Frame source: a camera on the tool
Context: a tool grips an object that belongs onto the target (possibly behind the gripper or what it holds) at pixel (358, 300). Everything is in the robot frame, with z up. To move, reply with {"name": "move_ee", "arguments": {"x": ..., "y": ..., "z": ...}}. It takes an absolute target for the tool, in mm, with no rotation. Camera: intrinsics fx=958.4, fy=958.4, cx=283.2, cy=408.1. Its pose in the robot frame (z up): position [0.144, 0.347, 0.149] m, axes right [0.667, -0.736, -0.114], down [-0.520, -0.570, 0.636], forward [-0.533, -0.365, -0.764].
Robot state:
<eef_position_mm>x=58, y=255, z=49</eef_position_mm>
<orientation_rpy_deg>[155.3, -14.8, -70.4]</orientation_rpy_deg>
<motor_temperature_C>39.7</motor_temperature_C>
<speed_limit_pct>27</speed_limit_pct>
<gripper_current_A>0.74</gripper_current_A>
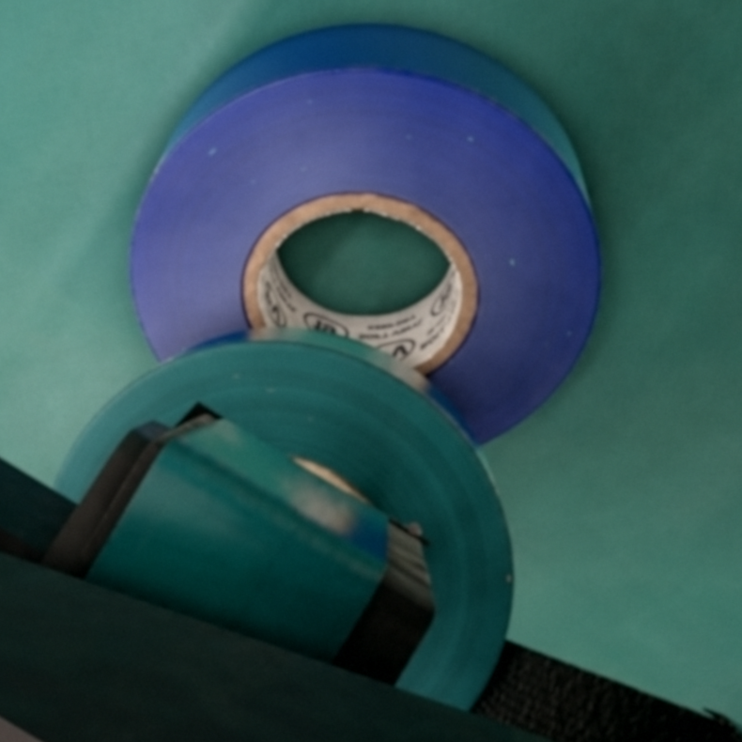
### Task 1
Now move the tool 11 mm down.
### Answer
{"name": "move_ee", "arguments": {"x": 58, "y": 255, "z": 38}}
